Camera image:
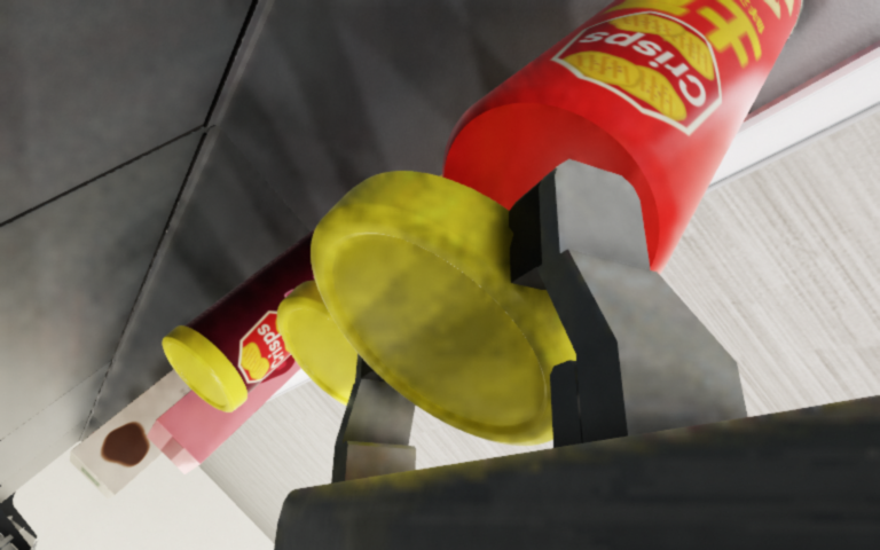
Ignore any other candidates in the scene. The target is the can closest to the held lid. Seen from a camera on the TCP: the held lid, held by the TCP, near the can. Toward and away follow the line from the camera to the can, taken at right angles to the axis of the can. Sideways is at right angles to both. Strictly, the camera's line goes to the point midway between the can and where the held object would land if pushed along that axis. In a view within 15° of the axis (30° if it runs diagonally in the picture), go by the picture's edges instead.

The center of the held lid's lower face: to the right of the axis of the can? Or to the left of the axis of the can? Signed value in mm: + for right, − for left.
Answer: -0.9
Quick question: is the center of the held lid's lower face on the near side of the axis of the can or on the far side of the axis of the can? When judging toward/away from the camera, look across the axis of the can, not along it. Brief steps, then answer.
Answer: Leading end at (458, 303), can at (540, 215)
Gap along the axis ≈ 34.5 mm
Pushed straight on, it lands at (524, 228)
Its miss has a component of 20.6 px to the far side
Scale that way ≈ 2.82 px/mm
Offset = 20.6 / 2.82 = 7.3 mm
Answer: far side
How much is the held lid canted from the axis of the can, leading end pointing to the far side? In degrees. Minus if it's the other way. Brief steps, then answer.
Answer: If it were straight, the held lid would be seen about 53° from end-on
It's seen about 57° from end-on
Its back end leans 57 - 53 = 4° to the far side, so its leading end points to the near side
Answer: -4
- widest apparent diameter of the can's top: 240 px
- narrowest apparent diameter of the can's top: 187 px
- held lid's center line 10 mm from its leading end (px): (434, 332)
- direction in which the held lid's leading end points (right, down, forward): [0.56, -0.61, 0.55]
